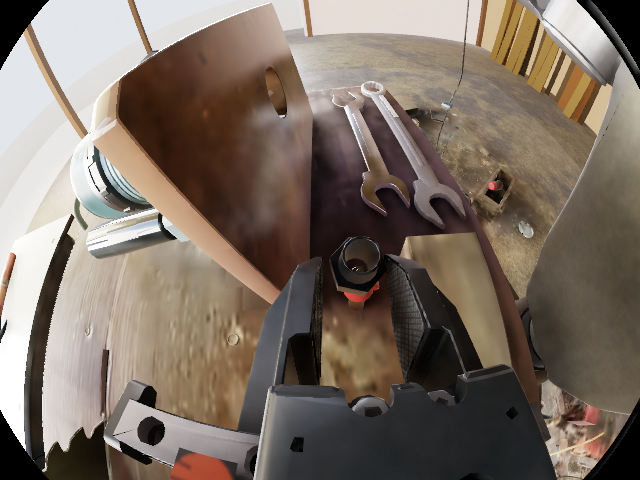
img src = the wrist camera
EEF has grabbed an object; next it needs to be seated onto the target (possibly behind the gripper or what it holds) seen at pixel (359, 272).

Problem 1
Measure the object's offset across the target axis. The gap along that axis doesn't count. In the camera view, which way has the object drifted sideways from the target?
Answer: To the left
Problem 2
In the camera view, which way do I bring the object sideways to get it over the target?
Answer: To the right
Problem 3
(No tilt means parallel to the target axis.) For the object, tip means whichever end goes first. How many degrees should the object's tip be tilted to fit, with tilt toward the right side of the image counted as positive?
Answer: 4°
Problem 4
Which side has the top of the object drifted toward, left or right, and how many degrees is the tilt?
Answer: Right, 4°
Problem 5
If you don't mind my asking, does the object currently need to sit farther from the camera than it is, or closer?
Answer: farther
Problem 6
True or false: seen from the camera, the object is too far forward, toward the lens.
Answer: True
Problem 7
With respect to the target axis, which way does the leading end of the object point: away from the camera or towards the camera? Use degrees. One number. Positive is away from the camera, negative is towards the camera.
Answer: 14
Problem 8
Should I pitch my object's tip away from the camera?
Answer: No.
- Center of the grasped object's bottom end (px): [355, 271]
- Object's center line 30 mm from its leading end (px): [362, 254]
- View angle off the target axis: 25°
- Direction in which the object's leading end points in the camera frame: [0.05, 0.32, 0.95]
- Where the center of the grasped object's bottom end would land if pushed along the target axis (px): [354, 280]
